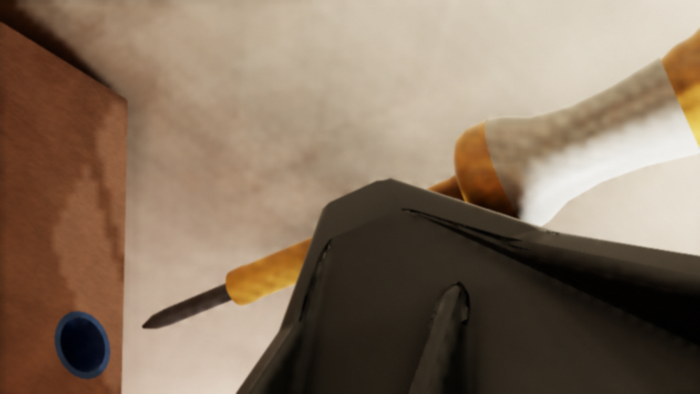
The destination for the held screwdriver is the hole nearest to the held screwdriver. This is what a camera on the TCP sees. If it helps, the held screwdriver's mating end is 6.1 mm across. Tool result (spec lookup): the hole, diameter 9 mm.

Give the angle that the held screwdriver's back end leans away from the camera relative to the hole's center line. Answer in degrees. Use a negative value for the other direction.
0
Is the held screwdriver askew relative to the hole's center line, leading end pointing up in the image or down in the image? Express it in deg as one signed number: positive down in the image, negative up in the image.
0
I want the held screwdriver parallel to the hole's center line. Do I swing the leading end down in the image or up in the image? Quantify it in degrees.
0°
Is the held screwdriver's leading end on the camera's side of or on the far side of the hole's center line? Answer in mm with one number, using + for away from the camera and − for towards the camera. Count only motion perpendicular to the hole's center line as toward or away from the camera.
+12.2
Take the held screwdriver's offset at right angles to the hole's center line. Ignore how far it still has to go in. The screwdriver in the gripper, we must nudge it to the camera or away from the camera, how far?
To the camera, 12.2 mm.
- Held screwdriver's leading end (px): [143, 326]
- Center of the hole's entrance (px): [83, 344]
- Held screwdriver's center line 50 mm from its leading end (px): [391, 224]
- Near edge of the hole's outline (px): [62, 353]
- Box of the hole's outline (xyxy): [60, 317, 105, 372]
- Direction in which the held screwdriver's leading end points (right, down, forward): [-0.83, 0.37, 0.41]
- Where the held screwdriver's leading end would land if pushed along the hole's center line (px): [135, 330]
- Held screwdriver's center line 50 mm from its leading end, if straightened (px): [391, 224]
